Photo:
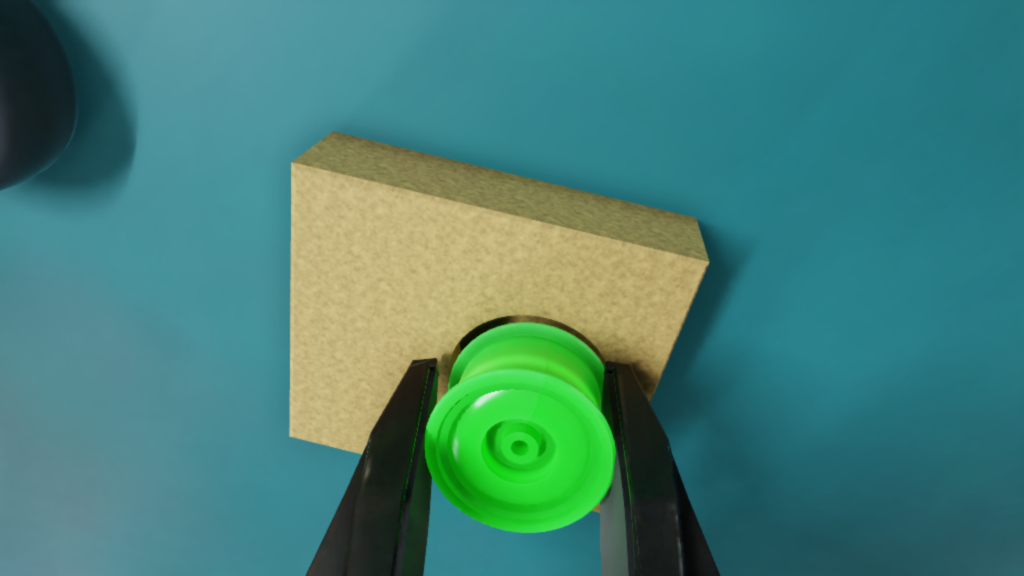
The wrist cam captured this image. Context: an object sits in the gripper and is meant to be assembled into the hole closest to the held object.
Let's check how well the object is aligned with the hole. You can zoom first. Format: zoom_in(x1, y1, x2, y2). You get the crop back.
zoom_in(370, 226, 720, 576)
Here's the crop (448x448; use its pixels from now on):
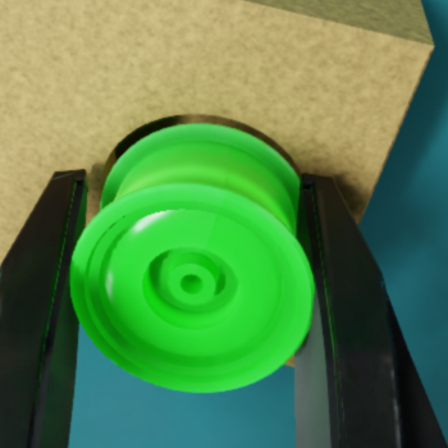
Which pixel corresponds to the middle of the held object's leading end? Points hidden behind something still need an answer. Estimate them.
(204, 218)
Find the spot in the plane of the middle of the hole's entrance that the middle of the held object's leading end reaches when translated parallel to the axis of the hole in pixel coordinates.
(206, 204)
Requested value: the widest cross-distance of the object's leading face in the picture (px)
211 px
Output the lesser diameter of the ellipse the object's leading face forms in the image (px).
182 px
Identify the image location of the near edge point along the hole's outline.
(217, 115)
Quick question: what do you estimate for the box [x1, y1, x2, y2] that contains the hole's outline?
[99, 113, 308, 280]
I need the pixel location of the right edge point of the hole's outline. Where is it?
(306, 221)
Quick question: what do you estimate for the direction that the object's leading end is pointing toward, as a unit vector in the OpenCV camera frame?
[0.13, -0.35, 0.93]
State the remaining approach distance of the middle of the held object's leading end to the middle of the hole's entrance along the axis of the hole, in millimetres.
3.6 mm
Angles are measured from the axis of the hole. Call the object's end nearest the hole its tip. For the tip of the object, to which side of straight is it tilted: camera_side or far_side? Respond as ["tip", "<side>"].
["tip", "far_side"]
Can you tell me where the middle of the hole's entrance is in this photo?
(202, 202)
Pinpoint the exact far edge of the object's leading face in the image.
(189, 304)
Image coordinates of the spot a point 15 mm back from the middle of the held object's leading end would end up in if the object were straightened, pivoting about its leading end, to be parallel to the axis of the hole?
(193, 286)
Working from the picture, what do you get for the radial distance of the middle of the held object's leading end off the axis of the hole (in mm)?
0.8 mm
